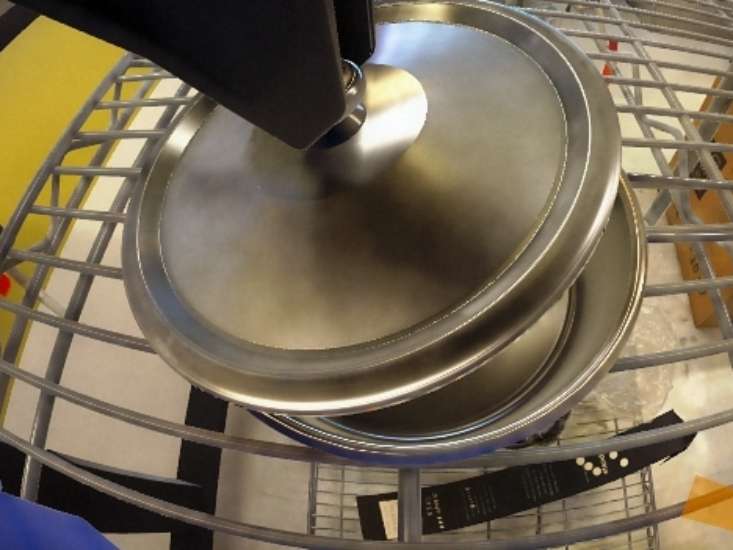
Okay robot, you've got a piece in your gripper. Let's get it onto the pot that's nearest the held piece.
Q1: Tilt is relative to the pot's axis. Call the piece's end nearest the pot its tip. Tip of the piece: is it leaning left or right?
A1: Right.
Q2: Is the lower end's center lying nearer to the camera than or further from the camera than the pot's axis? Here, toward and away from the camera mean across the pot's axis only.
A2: further
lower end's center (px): (339, 140)
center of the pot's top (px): (407, 193)
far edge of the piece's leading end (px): (341, 32)
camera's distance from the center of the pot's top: 8.4 cm
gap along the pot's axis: 10 mm
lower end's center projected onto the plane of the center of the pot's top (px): (345, 175)
